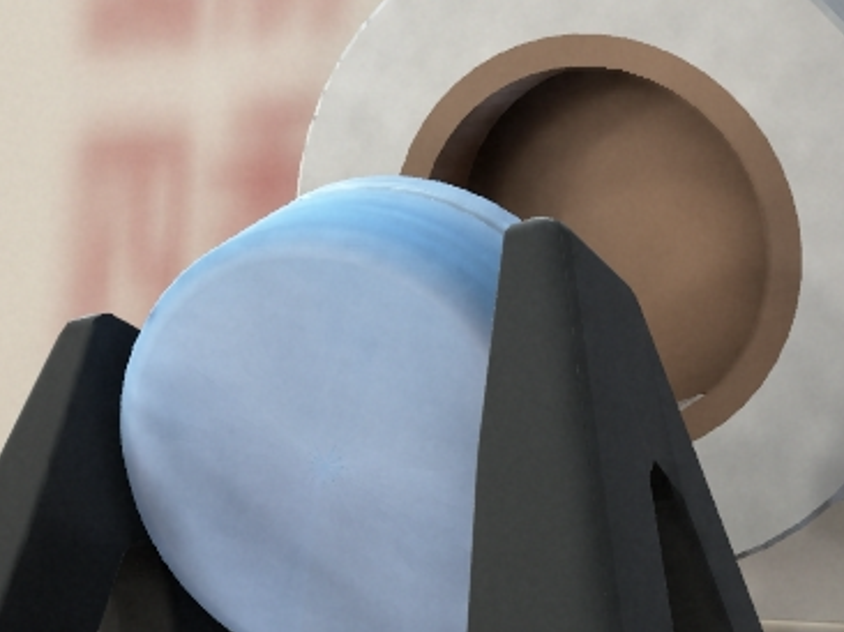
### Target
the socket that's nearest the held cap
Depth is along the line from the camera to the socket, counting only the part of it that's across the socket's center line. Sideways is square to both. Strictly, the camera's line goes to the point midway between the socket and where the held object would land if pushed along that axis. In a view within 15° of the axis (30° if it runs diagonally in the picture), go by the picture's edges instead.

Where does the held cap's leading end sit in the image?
(407, 385)
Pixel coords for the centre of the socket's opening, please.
(584, 248)
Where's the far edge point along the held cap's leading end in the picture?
(236, 457)
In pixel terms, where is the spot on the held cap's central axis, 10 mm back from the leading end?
(356, 434)
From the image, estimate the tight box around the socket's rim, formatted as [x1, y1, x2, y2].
[419, 66, 767, 429]
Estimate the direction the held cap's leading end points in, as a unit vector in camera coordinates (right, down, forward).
[0.41, -0.20, 0.89]
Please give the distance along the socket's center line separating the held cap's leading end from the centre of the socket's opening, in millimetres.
34
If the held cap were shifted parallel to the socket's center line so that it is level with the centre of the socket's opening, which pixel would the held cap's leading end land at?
(580, 306)
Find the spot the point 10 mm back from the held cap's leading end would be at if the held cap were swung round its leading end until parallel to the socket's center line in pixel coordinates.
(341, 415)
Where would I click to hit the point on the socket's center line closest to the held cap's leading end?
(411, 314)
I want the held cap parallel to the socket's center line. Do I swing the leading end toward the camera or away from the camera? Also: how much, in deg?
3 degrees toward
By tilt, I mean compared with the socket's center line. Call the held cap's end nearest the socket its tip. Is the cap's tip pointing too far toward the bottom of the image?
No
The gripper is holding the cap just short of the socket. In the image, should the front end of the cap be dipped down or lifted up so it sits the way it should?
down
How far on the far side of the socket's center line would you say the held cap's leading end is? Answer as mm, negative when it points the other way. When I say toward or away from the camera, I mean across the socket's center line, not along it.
+2
